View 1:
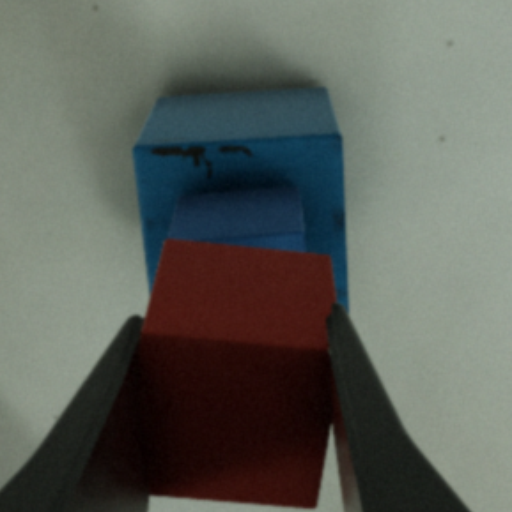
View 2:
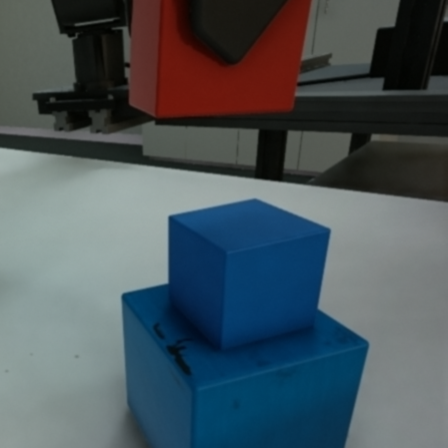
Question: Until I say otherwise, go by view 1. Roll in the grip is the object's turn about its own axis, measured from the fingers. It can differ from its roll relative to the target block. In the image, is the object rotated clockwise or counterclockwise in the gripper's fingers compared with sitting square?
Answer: clockwise
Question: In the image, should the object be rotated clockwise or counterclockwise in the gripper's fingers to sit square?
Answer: counterclockwise
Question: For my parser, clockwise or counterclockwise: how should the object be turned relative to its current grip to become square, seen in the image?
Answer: counterclockwise
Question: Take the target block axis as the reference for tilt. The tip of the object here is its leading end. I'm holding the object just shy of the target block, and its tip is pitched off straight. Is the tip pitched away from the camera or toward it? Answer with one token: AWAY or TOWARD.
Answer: TOWARD
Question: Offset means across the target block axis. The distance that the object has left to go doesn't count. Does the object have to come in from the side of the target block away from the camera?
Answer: No
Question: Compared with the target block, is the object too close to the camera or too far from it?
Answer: Too close
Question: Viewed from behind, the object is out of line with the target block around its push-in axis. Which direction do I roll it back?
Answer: Counterclockwise
